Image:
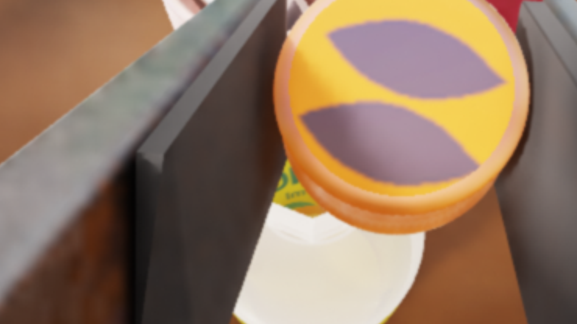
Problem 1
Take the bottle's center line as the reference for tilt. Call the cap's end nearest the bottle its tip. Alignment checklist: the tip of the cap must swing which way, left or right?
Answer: left

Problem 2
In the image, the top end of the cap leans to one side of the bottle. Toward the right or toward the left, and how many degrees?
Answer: Toward the left, 4°

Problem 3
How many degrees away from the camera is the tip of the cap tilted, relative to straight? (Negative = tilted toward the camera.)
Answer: 10°

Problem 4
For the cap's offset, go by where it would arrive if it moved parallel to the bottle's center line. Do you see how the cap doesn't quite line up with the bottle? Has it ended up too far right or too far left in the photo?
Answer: It's ended up too far right.

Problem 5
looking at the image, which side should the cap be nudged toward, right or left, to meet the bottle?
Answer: left

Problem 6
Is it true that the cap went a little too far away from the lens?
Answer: No
